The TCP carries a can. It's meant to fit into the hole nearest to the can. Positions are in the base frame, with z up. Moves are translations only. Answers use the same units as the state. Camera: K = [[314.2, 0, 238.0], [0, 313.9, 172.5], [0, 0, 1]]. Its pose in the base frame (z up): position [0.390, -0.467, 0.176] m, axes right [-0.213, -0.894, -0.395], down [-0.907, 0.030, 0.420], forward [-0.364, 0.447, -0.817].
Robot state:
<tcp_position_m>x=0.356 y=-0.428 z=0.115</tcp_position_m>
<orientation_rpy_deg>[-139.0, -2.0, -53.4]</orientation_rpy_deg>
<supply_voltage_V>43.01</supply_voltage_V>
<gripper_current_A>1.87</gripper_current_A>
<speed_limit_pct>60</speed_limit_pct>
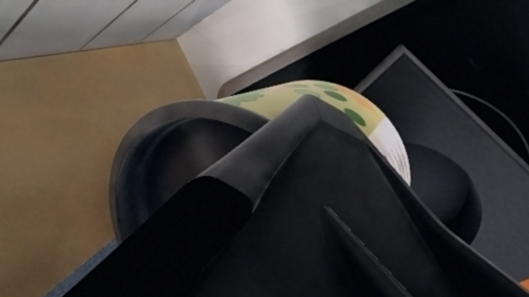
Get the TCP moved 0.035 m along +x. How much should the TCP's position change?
x=0.035 y=0.000 z=0.000

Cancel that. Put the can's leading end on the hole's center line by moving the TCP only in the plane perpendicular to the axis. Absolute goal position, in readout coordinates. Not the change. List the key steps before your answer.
Now at x=0.356 y=-0.428 z=0.115
Move by x=-0.035 y=-0.024 z=0.000
x: 0.356 - 0.035 = 0.321
y: -0.428 - 0.024 = -0.452
z: 0.115 + 0.000 = 0.115
=> x=0.321 y=-0.452 z=0.115
